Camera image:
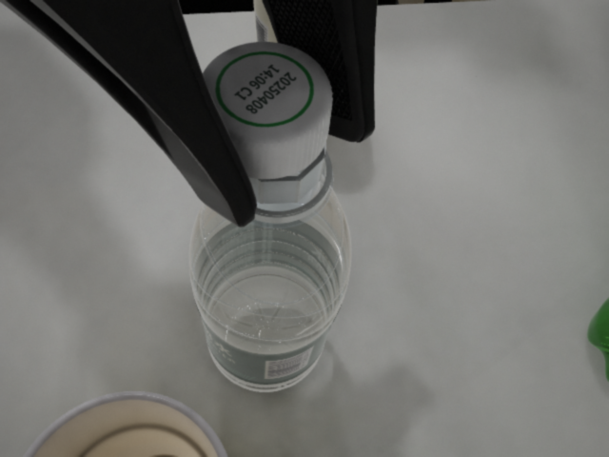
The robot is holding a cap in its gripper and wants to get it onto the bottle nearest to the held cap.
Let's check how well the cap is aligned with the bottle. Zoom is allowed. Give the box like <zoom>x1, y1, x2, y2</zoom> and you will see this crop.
<zoom>100, 50, 340, 290</zoom>
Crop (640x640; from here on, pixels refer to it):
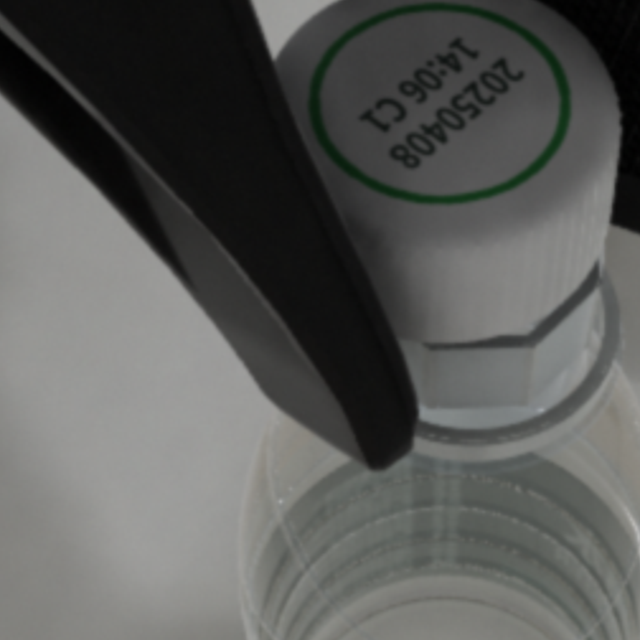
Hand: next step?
Shift the cap 3 mm to the right. Then push it straight on.
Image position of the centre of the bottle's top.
[474, 240]
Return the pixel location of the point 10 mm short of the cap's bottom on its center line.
[440, 133]
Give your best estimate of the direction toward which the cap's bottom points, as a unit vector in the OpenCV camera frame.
[-0.06, 0.47, 0.88]
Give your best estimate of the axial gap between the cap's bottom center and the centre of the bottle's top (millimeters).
6
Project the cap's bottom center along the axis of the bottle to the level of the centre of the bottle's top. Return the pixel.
[440, 243]
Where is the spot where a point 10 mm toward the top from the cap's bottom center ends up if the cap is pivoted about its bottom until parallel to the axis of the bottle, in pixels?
[443, 133]
